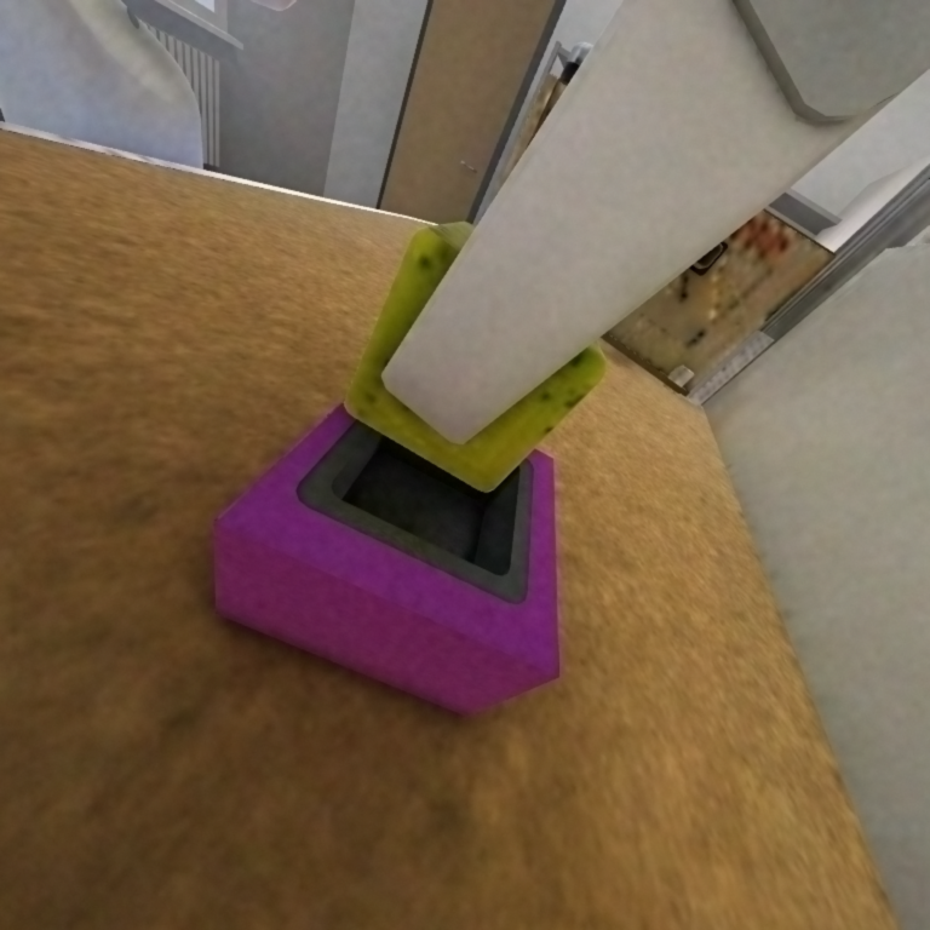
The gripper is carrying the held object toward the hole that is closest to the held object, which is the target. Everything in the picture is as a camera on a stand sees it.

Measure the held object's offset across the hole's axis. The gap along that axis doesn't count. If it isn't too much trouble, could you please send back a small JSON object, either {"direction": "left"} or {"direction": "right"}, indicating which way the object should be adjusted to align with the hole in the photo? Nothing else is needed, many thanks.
{"direction": "right"}
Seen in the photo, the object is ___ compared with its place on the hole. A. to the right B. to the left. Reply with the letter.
B
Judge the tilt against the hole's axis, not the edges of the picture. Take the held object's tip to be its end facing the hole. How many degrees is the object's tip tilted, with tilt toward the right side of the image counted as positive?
-4.5°
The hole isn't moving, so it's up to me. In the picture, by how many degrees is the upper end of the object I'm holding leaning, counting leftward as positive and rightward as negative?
-4.5°
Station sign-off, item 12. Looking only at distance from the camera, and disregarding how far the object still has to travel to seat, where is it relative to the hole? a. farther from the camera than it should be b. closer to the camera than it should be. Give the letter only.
a
